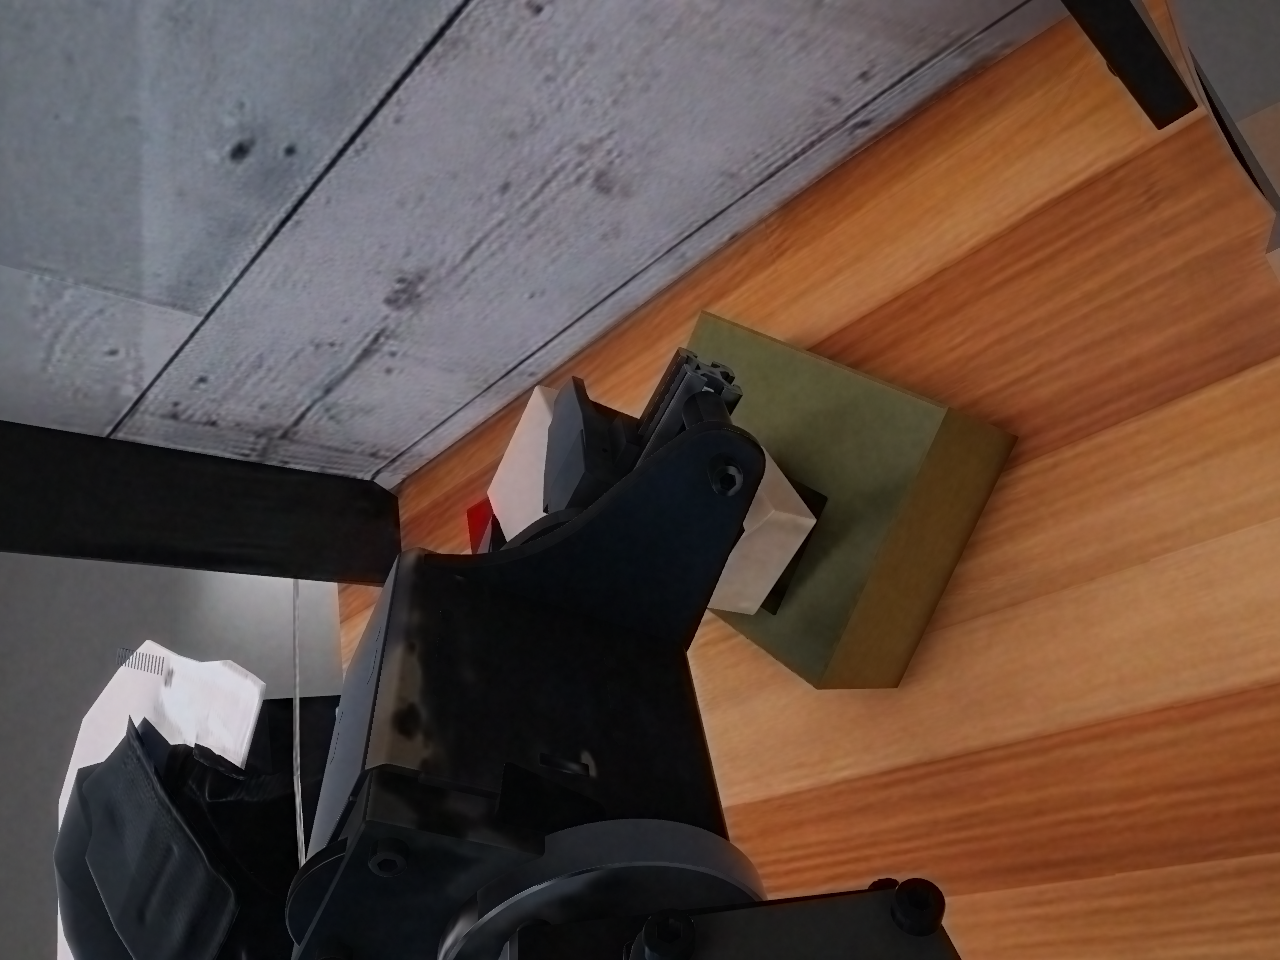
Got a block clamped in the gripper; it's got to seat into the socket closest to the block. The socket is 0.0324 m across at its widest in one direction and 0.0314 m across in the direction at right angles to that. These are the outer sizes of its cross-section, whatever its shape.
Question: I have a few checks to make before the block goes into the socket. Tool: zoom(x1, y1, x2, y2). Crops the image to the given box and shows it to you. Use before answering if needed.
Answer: zoom(420, 330, 910, 820)
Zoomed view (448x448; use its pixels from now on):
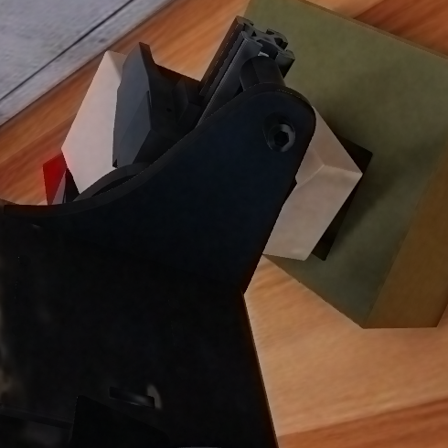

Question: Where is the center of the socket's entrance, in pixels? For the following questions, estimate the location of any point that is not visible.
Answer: [306, 184]

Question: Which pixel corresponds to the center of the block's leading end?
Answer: [310, 183]

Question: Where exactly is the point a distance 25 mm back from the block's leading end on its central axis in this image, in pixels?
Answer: [232, 167]

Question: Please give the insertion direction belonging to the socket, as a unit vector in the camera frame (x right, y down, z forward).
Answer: [0.70, 0.15, 0.70]

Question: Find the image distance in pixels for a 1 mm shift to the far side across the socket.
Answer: 2.9

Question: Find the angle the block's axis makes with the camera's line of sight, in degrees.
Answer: 52

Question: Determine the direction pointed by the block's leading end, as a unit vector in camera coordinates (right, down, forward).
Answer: [0.85, 0.18, 0.50]

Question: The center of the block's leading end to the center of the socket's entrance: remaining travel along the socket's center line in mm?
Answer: 6.1 mm

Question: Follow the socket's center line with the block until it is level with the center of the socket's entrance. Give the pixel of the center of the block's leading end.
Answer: [324, 185]

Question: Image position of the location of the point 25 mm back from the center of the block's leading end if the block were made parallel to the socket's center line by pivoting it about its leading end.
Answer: [247, 172]

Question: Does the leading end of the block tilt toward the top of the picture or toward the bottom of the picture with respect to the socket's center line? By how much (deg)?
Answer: 1 degree down

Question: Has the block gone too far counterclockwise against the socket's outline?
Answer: No

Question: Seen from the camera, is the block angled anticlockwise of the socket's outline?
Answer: No

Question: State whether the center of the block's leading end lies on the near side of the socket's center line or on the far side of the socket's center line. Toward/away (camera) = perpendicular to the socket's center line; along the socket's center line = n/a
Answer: Near side

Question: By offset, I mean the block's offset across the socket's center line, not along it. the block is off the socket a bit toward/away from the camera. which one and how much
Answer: toward, 6.0 mm

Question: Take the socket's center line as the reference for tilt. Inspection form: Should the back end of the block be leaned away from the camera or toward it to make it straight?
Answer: The back end should be leaned 14° toward the camera.

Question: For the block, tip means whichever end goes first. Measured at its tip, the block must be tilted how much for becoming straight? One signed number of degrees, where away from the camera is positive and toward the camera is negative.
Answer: +14°
